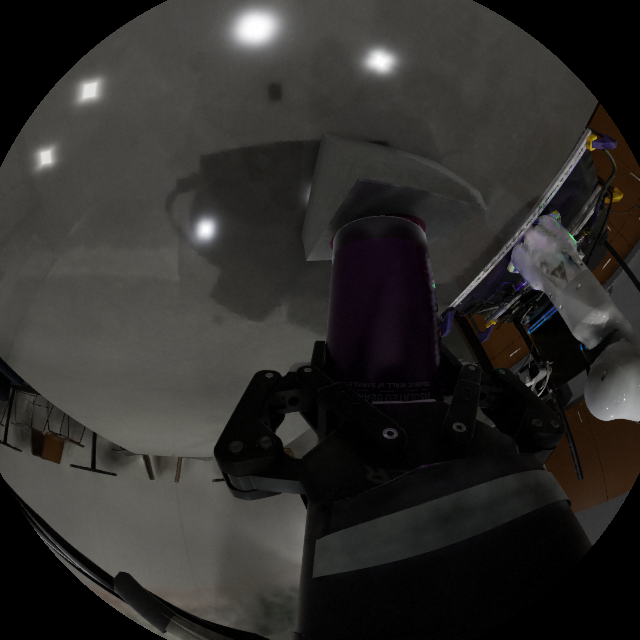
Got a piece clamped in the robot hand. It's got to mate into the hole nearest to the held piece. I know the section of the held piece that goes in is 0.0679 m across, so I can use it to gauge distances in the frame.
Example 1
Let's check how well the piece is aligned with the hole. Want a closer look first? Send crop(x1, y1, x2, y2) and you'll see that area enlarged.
crop(190, 90, 540, 440)
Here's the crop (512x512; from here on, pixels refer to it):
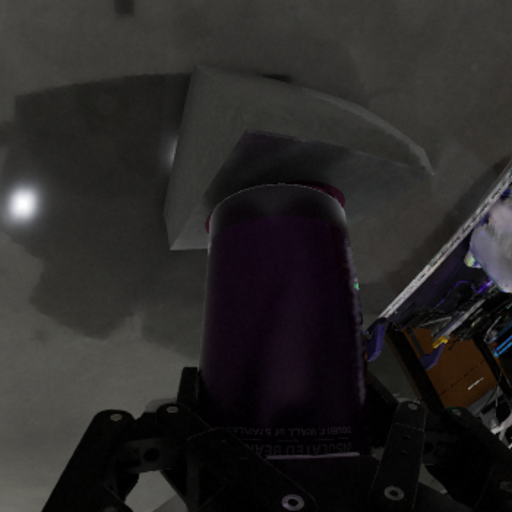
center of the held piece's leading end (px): (277, 220)
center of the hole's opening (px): (276, 217)
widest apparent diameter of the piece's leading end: 133 px
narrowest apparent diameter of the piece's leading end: 66 px
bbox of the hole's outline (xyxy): [213, 185, 337, 241]
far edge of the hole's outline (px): (281, 237)
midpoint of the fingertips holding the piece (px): (275, 378)
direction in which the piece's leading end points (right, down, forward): [0.04, -0.98, 0.19]
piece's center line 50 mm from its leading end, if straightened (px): (299, 319)
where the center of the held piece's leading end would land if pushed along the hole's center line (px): (273, 201)
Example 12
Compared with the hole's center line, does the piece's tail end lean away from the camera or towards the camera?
towards
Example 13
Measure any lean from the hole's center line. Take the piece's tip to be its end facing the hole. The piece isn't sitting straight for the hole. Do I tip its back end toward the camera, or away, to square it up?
Away
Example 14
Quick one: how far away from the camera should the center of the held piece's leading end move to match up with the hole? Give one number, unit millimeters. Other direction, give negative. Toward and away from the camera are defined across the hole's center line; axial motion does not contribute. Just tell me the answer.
+20
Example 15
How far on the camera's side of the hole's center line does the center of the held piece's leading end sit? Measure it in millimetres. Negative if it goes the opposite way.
+20
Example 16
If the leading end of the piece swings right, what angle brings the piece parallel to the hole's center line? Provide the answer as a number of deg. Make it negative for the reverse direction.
-9
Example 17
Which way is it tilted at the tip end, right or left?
right
